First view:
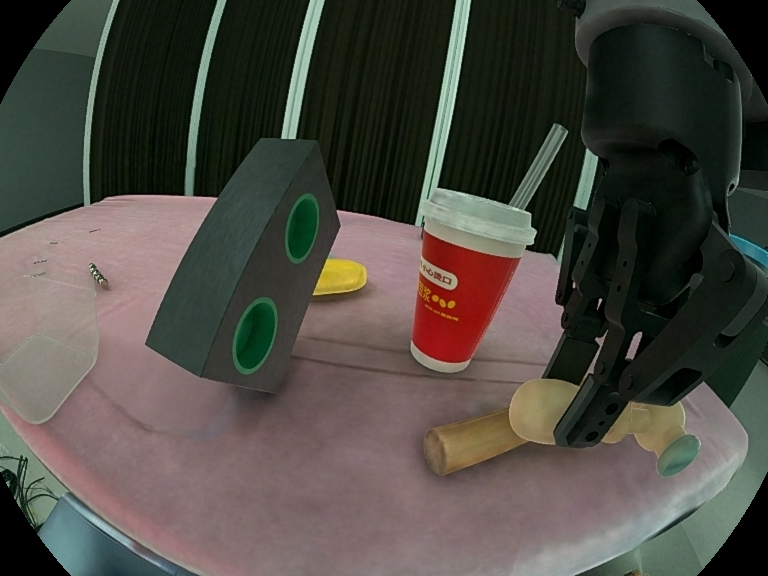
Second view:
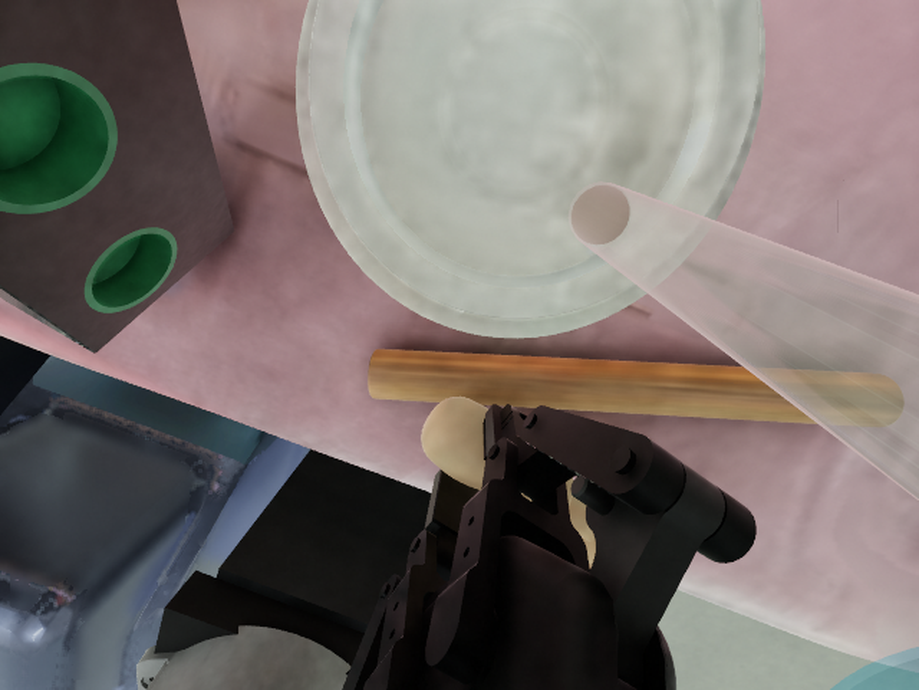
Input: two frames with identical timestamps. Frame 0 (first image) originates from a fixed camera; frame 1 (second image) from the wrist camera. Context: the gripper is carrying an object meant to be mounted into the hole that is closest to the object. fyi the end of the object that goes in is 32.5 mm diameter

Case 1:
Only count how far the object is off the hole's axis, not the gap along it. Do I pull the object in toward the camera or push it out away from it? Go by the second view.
Pull it in toward the camera, 2.1 mm.

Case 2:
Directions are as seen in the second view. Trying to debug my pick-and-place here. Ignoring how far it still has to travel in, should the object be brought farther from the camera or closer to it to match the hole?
Closer

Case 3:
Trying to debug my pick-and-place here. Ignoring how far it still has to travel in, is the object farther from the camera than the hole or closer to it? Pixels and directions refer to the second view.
Farther

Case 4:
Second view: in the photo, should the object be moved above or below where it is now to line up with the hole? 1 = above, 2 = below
2
